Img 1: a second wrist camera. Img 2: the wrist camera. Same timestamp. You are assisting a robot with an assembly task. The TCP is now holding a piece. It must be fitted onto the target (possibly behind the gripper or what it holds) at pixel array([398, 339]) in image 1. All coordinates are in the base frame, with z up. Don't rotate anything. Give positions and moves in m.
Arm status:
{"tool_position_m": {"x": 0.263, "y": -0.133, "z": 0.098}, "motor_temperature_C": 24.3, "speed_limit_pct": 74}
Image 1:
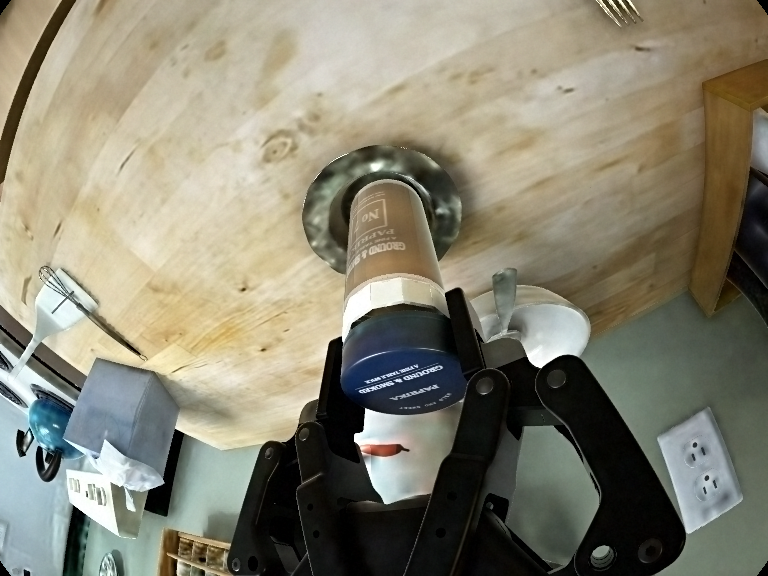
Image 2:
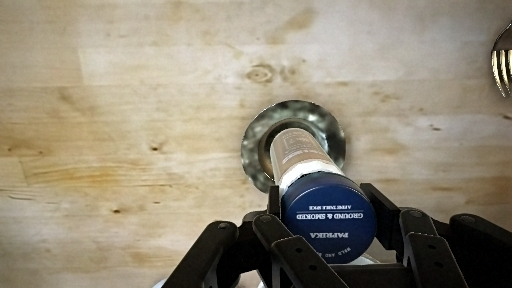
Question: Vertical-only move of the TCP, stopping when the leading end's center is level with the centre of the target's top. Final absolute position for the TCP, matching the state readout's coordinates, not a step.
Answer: {"x": 0.263, "y": -0.133, "z": 0.092}
